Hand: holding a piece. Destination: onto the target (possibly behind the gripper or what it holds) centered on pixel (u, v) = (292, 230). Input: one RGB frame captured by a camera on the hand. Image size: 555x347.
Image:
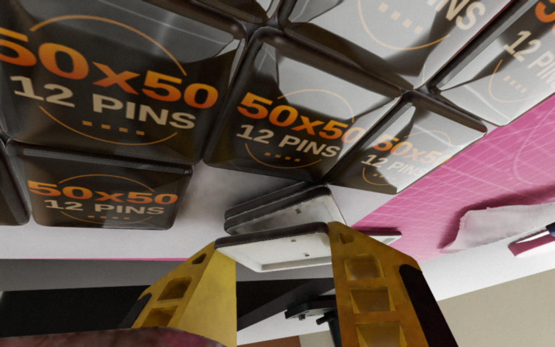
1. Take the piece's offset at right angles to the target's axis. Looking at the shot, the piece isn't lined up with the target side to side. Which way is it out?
Left

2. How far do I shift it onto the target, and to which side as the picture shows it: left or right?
5 mm to the right

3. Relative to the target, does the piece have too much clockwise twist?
Yes.

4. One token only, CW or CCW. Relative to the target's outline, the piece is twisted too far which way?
CW

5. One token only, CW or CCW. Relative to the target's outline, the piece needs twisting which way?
CCW

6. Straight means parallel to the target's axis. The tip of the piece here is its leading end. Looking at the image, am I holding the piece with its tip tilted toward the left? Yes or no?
No
